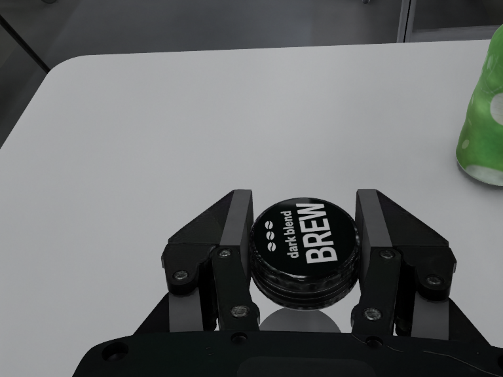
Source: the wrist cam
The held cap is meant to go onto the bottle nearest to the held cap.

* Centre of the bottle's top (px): [298, 346]
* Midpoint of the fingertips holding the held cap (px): [304, 221]
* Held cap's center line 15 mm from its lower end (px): [304, 239]
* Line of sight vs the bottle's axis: 25°
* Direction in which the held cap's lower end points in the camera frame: [0.08, 0.72, 0.69]
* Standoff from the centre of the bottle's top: 22.7 mm
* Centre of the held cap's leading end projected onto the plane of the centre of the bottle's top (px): [305, 299]
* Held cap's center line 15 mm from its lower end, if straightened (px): [303, 242]
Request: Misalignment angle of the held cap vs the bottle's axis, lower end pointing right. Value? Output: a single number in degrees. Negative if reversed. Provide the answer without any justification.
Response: -1
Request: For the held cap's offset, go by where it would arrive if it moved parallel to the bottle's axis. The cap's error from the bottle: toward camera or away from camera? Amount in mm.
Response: Away from camera, 19.5 mm.
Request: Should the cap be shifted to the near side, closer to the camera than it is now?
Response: Yes
